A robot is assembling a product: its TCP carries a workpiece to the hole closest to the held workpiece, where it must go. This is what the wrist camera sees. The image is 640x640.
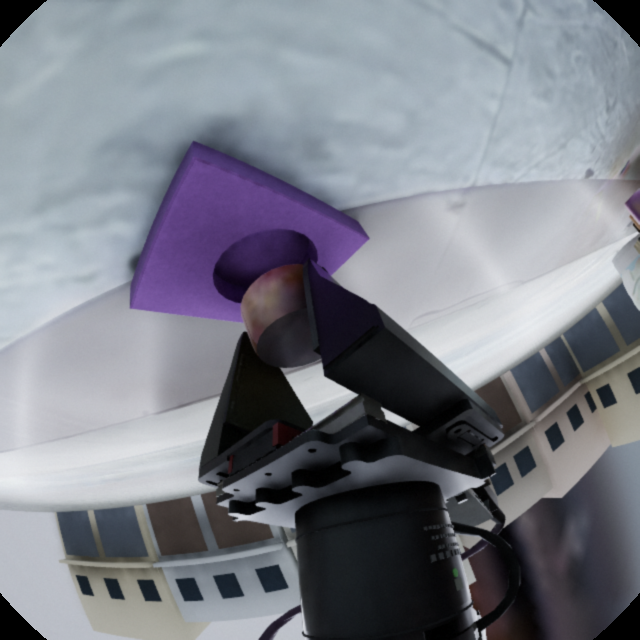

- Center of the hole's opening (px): (266, 271)
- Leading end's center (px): (288, 300)
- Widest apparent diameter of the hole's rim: 109 px
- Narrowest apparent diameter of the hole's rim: 70 px
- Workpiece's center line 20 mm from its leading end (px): (297, 326)
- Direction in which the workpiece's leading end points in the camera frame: [-0.32, -0.72, 0.61]
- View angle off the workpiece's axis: 47°
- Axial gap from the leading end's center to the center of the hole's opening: 9.6 mm
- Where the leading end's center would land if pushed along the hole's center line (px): (283, 287)
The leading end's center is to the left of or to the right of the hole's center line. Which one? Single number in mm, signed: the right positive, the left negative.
5.7
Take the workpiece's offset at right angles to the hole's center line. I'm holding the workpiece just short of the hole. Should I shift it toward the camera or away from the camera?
I should shift it toward the camera.
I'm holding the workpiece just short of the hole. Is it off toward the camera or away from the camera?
It's off away from the camera.
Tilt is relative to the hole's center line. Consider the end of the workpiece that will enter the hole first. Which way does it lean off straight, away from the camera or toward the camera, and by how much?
Away from the camera, 10°
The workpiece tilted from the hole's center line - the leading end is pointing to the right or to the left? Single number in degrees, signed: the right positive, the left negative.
0
